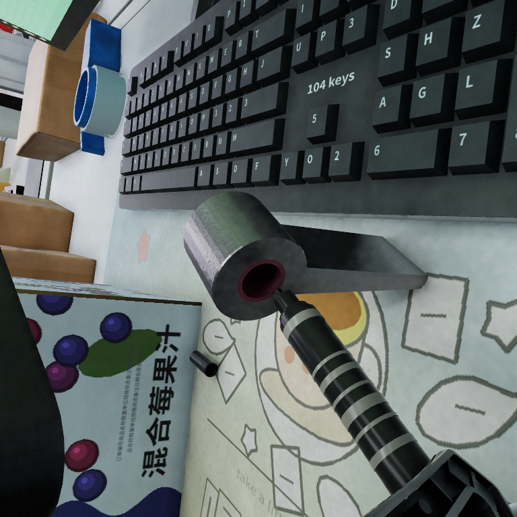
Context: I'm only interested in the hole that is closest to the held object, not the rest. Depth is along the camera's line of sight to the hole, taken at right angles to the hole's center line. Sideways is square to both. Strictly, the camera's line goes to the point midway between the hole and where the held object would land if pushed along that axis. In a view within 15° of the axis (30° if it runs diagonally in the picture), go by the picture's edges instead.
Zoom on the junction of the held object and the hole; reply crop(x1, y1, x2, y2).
crop(160, 200, 360, 400)
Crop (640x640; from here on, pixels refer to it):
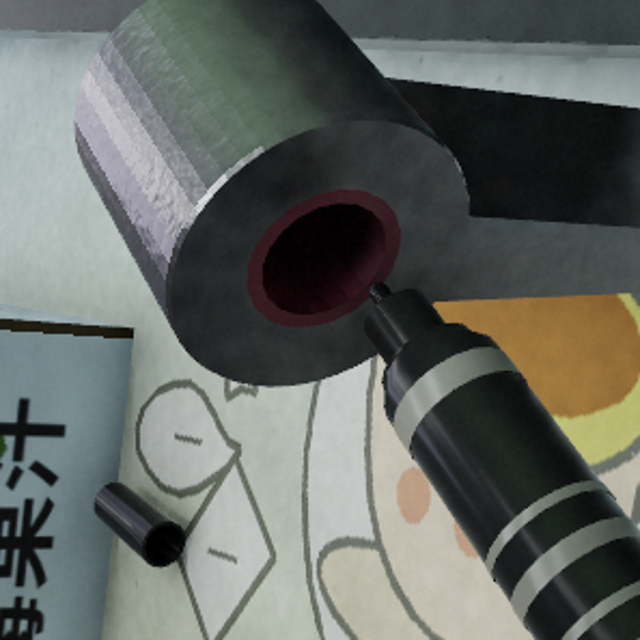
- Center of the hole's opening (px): (324, 260)
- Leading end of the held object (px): (374, 285)
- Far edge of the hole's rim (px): (352, 298)
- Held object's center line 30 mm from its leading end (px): (541, 520)
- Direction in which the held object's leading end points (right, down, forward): [-0.46, -0.64, 0.62]
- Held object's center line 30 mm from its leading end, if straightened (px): (528, 495)
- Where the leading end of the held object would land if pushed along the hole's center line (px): (362, 269)
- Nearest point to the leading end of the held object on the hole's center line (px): (336, 276)
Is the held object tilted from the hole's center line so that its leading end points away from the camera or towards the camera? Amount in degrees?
Towards, 9°
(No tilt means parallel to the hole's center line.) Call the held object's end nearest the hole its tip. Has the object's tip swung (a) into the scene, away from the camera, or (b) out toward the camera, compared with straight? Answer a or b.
b
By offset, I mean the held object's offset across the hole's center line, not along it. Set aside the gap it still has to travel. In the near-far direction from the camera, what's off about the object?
It's too far from the camera.
